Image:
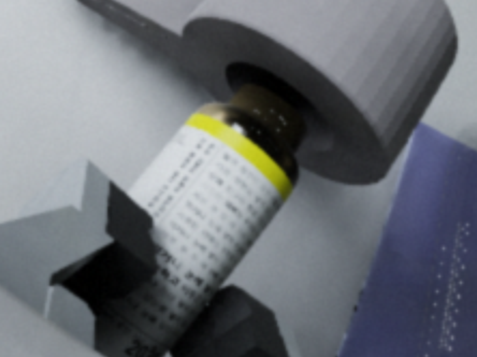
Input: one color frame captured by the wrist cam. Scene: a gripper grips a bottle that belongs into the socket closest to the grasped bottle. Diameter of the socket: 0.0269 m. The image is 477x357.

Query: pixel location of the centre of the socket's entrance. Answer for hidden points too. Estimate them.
(277, 108)
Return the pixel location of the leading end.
(274, 111)
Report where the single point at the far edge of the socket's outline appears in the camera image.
(264, 125)
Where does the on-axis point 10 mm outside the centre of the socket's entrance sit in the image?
(248, 145)
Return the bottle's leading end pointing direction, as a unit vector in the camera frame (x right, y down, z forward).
[0.62, -0.72, 0.33]
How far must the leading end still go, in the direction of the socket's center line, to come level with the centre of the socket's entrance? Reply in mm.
3.0 mm
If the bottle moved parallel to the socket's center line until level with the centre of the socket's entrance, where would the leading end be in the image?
(283, 100)
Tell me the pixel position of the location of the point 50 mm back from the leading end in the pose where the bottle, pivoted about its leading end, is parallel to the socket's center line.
(104, 319)
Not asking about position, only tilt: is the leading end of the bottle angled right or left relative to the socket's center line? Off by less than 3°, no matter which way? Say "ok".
ok
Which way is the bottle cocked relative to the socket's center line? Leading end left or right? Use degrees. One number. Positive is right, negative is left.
0
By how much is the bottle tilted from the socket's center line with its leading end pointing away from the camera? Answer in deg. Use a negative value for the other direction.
-1
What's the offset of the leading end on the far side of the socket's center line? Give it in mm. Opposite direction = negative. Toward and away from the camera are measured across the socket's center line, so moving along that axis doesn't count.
-5.1
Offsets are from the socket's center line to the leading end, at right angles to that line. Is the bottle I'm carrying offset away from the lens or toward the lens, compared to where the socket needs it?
It's offset toward the lens.
